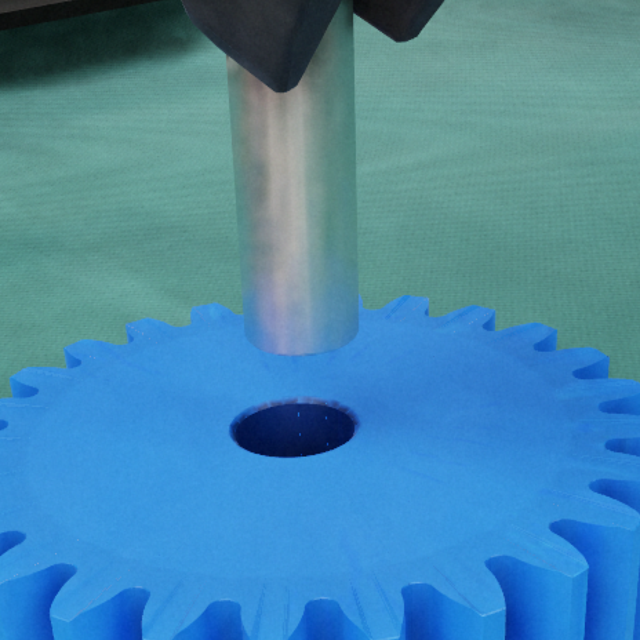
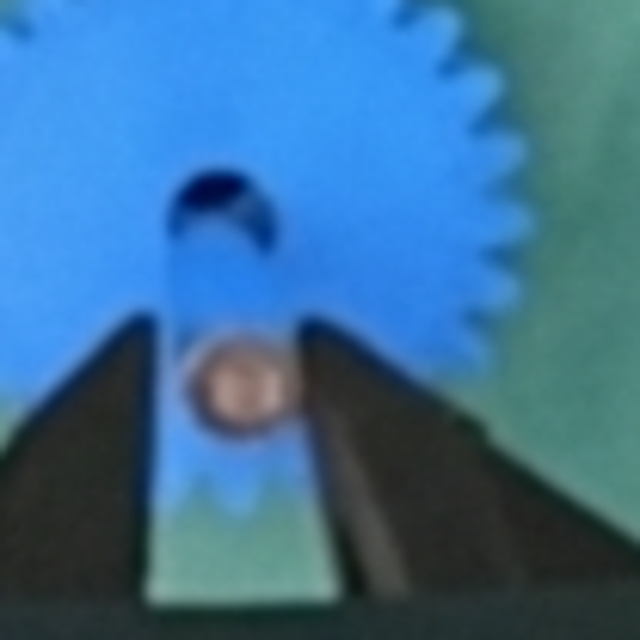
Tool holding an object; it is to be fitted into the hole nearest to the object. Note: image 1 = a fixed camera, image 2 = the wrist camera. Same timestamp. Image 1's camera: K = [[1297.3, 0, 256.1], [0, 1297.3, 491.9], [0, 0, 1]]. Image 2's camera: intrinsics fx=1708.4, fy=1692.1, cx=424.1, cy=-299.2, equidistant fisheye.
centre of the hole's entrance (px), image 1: x=294, y=425
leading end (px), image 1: x=301, y=334
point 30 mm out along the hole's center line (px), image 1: x=276, y=162
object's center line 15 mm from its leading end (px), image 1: x=295, y=195
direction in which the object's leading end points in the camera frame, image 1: [0.06, 0.86, 0.52]
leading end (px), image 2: x=213, y=268
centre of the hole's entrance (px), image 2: x=222, y=222
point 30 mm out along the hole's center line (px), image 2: x=238, y=270
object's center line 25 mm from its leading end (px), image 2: x=226, y=321
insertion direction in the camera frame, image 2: [-0.17, 0.12, 0.98]
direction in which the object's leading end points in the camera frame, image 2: [-0.18, 0.10, 0.98]
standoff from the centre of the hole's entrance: 12.7 mm
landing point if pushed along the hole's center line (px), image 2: x=208, y=248
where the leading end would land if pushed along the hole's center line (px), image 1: x=308, y=440
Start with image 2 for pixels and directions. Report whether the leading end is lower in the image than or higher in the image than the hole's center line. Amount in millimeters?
3.5 mm lower
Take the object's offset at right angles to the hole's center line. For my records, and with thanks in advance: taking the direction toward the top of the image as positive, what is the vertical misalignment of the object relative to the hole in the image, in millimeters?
-3.5 mm
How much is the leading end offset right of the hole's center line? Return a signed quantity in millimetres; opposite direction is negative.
-1.9
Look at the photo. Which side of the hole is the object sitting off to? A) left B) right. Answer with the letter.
A
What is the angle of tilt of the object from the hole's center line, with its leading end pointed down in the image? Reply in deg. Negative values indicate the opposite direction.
-1.2
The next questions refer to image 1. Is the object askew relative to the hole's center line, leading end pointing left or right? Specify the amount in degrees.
1.0° left
